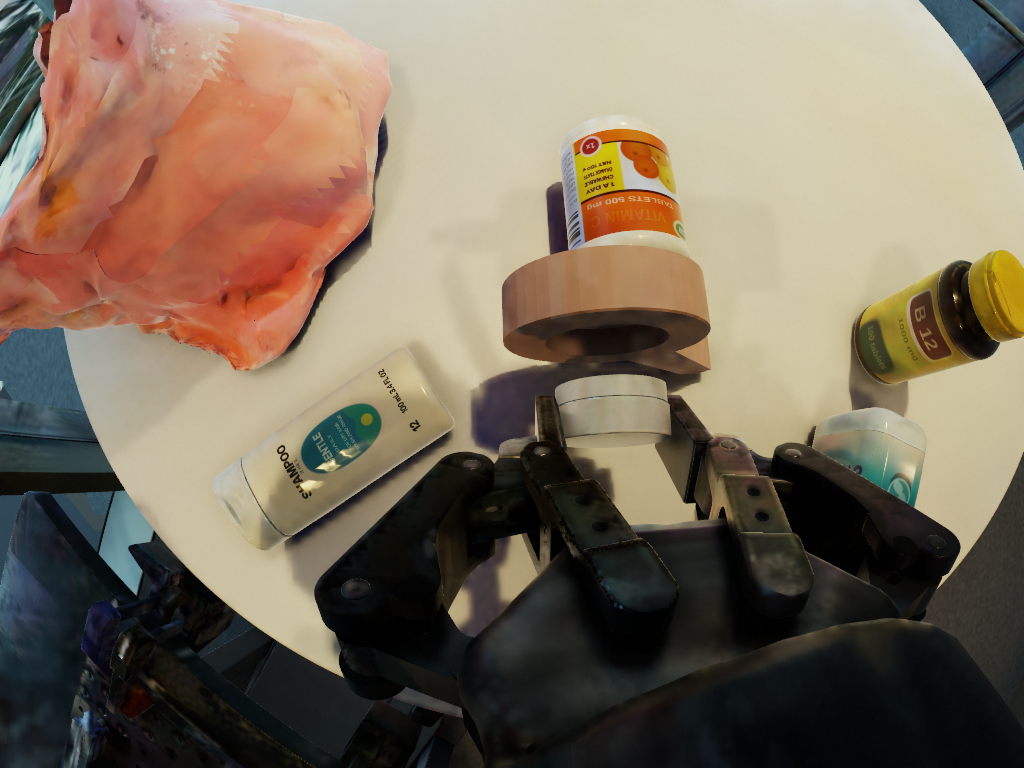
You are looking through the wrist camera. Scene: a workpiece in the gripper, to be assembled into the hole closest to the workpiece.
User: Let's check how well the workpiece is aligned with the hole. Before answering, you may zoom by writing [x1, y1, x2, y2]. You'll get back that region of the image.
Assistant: [480, 270, 690, 480]
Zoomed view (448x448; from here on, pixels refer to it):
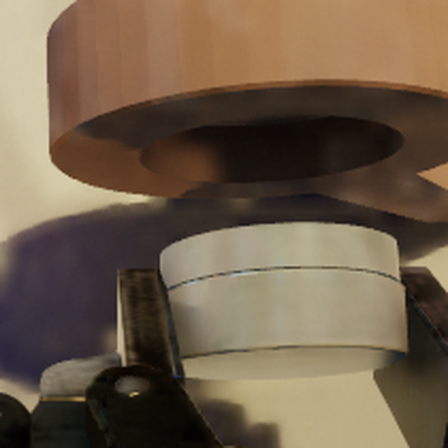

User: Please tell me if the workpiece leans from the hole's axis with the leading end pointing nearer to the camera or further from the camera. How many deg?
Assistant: Further, 5°

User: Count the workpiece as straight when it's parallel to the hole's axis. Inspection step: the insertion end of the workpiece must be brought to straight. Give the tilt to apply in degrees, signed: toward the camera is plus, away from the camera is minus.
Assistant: 5°

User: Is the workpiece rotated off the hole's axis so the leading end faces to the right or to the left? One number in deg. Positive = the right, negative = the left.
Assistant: 1

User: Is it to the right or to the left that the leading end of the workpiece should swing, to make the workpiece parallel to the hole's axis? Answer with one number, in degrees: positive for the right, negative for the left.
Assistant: -1
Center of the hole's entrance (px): [272, 153]
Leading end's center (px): [278, 254]
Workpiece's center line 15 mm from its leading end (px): [283, 347]
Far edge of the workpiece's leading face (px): [280, 278]
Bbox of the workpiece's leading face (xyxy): [160, 222, 396, 279]
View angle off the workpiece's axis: 77°
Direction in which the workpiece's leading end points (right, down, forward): [-0.01, -0.97, 0.24]
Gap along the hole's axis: 16 mm
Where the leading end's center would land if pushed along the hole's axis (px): [271, 153]
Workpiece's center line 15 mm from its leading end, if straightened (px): [284, 348]
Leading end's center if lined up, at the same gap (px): [279, 253]
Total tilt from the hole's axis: 5°
